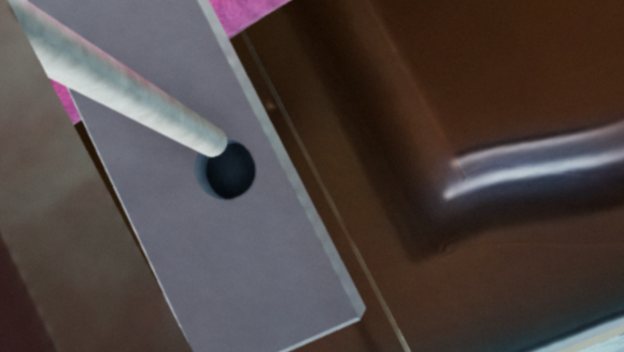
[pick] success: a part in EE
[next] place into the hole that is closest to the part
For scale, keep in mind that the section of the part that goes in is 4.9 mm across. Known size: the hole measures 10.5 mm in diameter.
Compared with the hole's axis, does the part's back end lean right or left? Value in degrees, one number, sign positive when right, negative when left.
-9

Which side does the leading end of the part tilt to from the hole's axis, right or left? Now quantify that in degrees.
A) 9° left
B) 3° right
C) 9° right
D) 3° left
C

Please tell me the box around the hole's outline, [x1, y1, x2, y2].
[194, 138, 255, 199]

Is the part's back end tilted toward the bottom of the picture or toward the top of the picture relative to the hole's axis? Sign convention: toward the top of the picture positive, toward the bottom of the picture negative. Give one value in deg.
+7

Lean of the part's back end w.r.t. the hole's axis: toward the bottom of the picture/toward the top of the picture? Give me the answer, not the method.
Up

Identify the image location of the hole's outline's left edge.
(194, 169)

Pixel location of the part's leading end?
(214, 142)

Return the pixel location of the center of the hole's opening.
(224, 169)

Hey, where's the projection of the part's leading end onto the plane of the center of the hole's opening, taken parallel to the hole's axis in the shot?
(237, 152)

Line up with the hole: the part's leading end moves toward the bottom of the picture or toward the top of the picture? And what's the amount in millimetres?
3.0 mm down

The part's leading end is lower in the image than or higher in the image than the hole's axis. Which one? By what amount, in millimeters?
3.0 mm higher

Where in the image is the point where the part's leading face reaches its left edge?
(199, 143)
